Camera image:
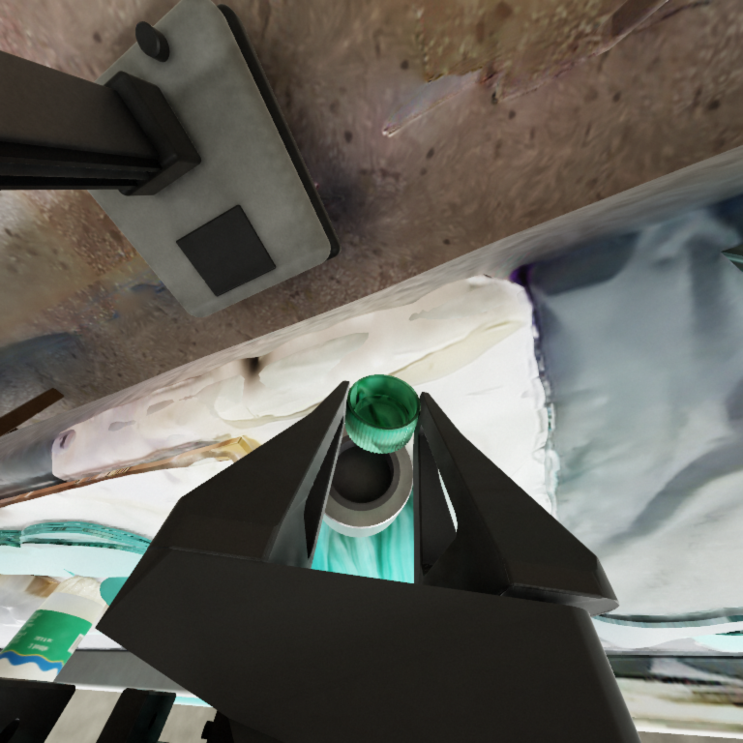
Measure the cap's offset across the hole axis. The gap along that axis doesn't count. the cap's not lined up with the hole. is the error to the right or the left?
to the right
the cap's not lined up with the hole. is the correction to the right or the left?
to the left
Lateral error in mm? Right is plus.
4.6 mm
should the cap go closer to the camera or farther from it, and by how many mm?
closer to the camera, 11.4 mm
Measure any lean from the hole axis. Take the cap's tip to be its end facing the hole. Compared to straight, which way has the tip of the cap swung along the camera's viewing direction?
Toward the camera
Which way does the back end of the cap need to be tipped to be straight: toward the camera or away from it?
The back end needs to be tipped toward the camera.
